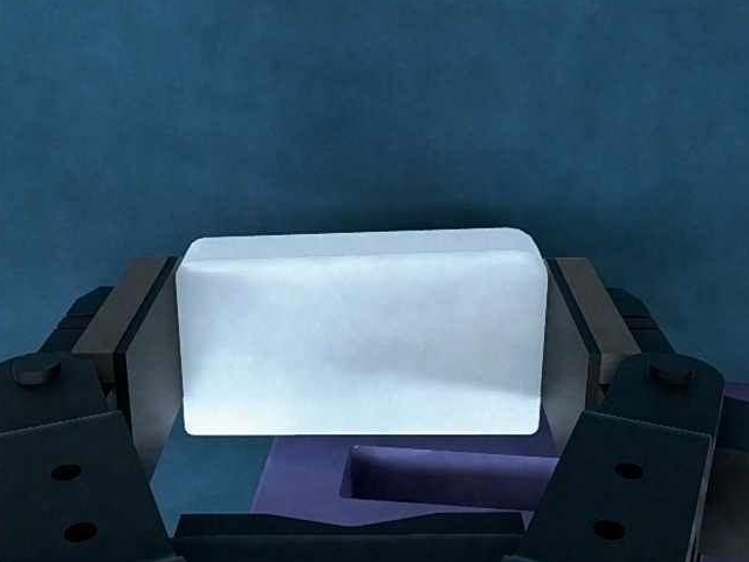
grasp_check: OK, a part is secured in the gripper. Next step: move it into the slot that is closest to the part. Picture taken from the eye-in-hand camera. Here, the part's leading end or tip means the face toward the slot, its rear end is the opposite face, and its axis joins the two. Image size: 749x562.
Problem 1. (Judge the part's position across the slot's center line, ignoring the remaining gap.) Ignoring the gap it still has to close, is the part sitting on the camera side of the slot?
No
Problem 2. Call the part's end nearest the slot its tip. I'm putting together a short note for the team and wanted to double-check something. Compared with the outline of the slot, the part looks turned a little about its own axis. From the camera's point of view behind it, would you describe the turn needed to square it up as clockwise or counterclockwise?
Clockwise
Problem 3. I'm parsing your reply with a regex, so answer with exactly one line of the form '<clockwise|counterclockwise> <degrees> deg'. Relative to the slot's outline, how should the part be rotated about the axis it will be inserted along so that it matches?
clockwise 7 deg
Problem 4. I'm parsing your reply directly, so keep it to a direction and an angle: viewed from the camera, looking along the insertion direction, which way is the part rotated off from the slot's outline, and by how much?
counterclockwise 7°
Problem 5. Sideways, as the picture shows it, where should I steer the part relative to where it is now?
Further right
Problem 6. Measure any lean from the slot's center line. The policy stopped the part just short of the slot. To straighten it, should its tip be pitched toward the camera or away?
Its tip should be pitched away from the camera.
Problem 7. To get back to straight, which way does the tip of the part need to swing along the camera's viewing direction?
Away from the camera
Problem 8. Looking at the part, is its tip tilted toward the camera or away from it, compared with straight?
toward
